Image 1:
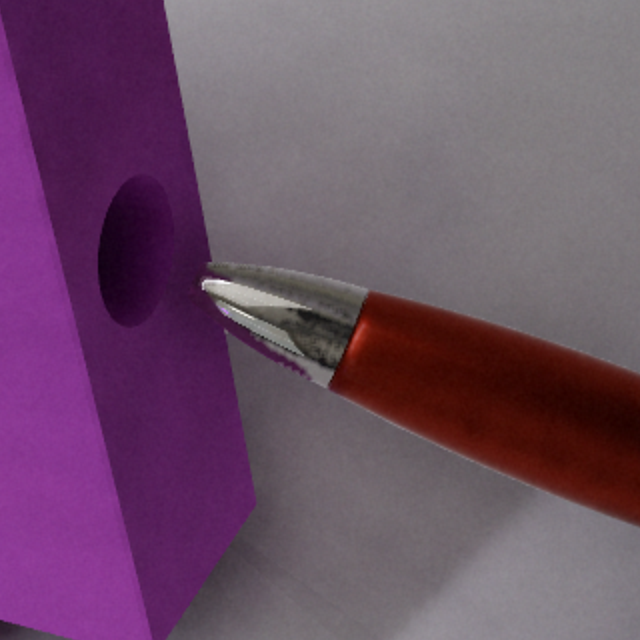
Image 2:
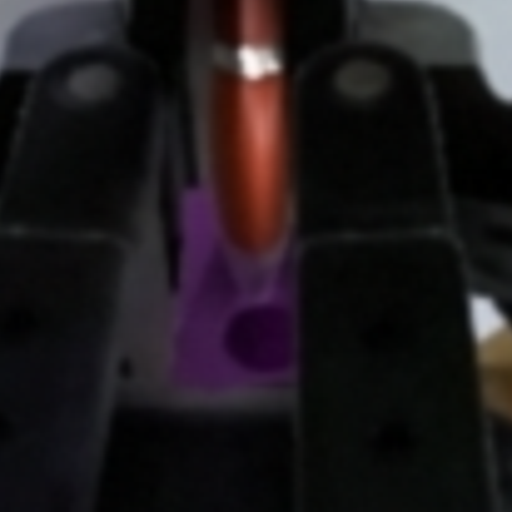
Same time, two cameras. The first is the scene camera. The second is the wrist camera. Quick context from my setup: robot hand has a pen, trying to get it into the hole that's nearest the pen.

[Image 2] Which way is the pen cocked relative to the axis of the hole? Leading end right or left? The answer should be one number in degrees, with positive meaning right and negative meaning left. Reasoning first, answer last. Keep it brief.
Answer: Leading end at (255, 288)
50 mm back along its center line: (254, 59)
If it were straight, that would be at (261, 229)
The difference has a component of 5.4 px left
At about 8.33 px/mm, that's 5.4 / 8.33 = 0.6 mm
Its rear end leans asin(0.6 / 50) = 1° that way, so its leading end points right
=> +1

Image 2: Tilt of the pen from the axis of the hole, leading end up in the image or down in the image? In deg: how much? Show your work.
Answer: Leading end at (255, 288)
50 mm back along its center line: (254, 59)
If it were straight, that would be at (261, 229)
The difference has a component of 183.0 px up in the image
At about 7.73 px/mm, that's 183.0 / 7.73 = 23.7 mm
Its rear end leans asin(23.7 / 50) = 28° that way, so its leading end points down in the image
=> 28° down

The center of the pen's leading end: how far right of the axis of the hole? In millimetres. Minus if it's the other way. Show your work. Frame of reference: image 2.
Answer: Leading end at (255, 288), hole at (267, 329)
Gap along the axis ≈ 2.9 mm
Pushed straight in, it lands at (255, 291)
Its miss has a component of 11.7 px left
Scale that way ≈ 6.58 px/mm
Offset = 11.7 / 6.58 = 1.8 mm
=> -1.8

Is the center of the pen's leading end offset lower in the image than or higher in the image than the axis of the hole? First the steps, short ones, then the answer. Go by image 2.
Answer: Leading end at (255, 288), hole at (267, 329)
Gap along the axis ≈ 2.9 mm
Pushed straight in, it lands at (255, 291)
Its miss has a component of 38.5 px up in the image
Scale that way ≈ 6.11 px/mm
Offset = 38.5 / 6.11 = 6.3 mm
=> higher
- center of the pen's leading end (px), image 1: (193, 280)
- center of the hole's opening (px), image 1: (137, 251)
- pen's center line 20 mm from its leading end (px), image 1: (397, 359)
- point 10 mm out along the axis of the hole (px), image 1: (236, 262)
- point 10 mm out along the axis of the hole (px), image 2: (268, 322)
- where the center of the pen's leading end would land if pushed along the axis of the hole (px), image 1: (166, 276)
